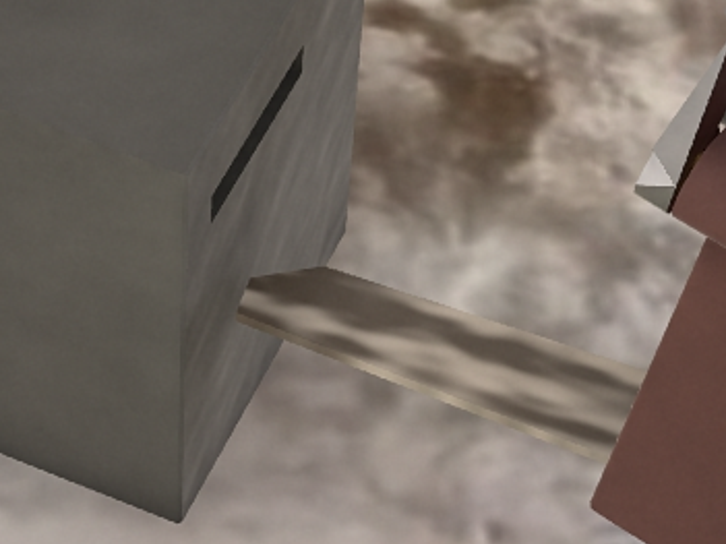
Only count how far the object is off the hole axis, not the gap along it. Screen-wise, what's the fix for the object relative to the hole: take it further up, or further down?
Take it further up on the screen.
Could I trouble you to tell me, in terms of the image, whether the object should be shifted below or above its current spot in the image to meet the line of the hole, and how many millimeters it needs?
Above, 19.6 mm
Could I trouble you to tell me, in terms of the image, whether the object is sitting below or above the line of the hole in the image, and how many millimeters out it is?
Below, 19.6 mm
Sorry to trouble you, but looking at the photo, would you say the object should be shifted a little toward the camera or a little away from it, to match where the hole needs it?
toward
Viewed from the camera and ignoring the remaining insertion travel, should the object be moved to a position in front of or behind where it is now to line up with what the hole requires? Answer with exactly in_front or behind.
in_front
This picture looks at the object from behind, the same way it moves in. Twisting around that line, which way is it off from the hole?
Clockwise.
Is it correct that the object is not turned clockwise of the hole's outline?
No
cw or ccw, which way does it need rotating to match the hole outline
ccw
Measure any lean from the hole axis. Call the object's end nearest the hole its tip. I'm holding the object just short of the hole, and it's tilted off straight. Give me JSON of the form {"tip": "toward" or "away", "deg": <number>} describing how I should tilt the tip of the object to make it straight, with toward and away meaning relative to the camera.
{"tip": "toward", "deg": 12}
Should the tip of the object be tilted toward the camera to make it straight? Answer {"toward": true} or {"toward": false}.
{"toward": true}
